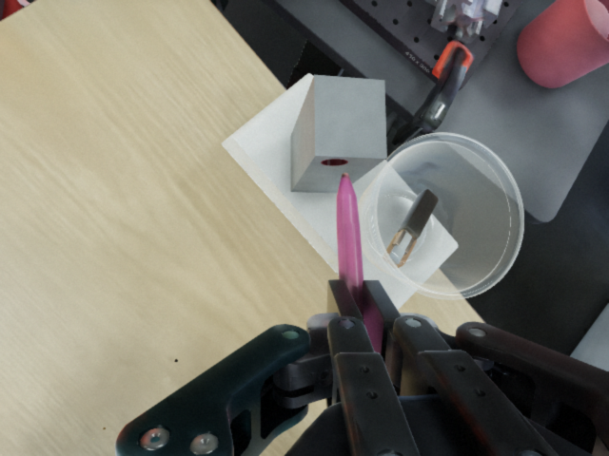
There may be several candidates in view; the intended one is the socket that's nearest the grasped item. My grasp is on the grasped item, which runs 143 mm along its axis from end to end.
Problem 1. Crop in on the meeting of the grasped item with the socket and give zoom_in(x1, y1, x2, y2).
zoom_in(280, 140, 390, 250)
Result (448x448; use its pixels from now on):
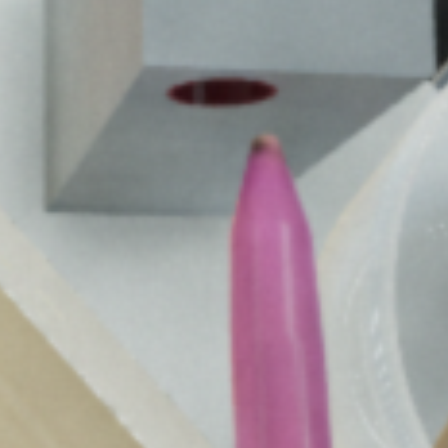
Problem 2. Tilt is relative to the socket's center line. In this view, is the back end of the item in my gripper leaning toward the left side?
No
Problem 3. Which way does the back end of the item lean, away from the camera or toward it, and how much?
Toward the camera, 15 degrees.
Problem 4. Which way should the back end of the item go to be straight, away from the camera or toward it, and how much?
Away from the camera, 15 degrees.
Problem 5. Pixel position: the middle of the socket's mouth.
(222, 92)
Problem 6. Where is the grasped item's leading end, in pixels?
(265, 136)
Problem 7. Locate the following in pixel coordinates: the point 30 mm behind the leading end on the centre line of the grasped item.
(278, 367)
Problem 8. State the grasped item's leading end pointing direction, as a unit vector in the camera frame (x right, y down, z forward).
[-0.01, -0.93, 0.36]
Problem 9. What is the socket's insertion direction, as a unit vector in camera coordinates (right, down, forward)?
[-0.01, -0.99, 0.11]
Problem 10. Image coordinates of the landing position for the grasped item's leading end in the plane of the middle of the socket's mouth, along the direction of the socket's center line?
(264, 91)
